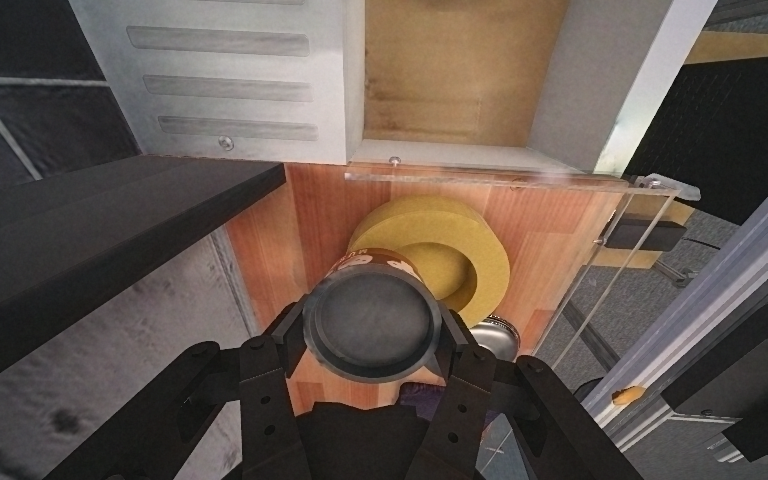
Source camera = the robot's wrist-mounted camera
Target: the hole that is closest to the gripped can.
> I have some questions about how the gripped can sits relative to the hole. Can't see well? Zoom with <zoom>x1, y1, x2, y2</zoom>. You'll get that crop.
<zoom>110, 40, 490, 420</zoom>
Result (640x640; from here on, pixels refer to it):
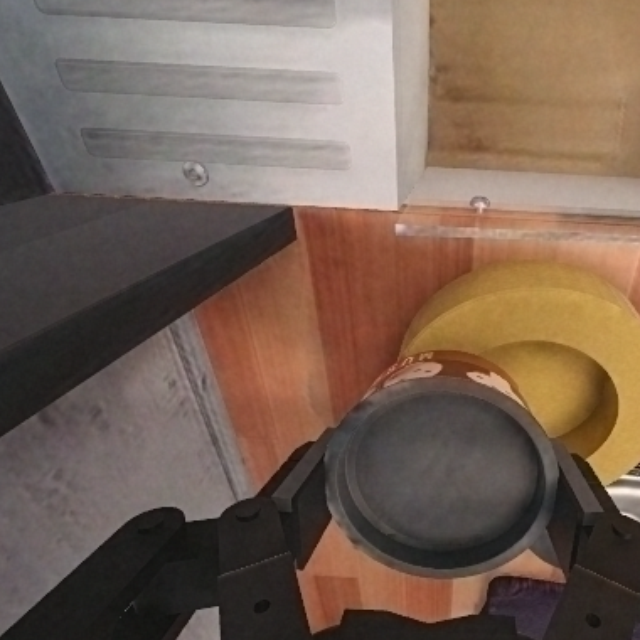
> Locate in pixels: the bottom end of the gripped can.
(445,430)
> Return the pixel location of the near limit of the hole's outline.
(530,340)
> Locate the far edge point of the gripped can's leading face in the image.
(450,503)
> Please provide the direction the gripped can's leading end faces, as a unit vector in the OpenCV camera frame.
[0.02, -0.30, 0.95]
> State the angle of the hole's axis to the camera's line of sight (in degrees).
42 deg
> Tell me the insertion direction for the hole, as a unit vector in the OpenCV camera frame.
[0.04, -0.52, 0.86]
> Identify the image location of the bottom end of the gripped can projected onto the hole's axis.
(529,433)
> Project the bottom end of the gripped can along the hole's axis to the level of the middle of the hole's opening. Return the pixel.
(447,413)
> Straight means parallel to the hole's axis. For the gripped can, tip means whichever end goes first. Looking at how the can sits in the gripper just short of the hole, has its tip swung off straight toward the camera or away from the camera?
Its tip has swung 14° away from the camera.
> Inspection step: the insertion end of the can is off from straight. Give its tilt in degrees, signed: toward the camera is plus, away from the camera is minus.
-14°
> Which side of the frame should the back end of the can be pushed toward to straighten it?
Left
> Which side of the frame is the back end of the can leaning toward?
Right
